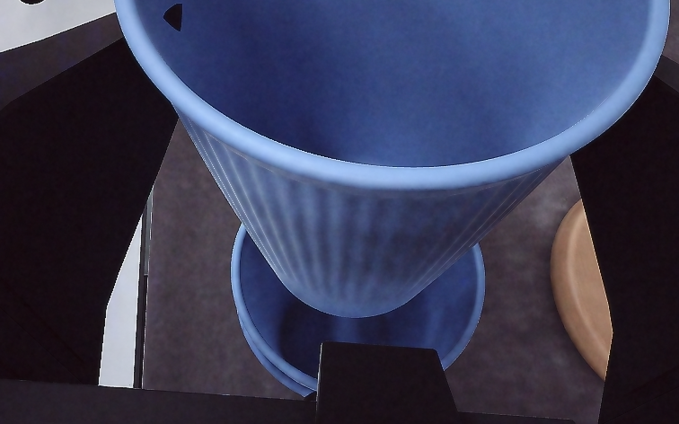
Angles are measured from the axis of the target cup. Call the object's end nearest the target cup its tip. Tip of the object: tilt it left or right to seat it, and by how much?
Left by 3°
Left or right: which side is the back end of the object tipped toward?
Left
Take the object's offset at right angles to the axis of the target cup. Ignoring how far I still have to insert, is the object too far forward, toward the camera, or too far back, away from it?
It's too far back.
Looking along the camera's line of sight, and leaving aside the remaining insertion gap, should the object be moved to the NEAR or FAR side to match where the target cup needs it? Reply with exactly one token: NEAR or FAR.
NEAR
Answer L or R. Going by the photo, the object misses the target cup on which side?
L
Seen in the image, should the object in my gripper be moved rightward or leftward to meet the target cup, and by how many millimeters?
Rightward, 5.3 mm
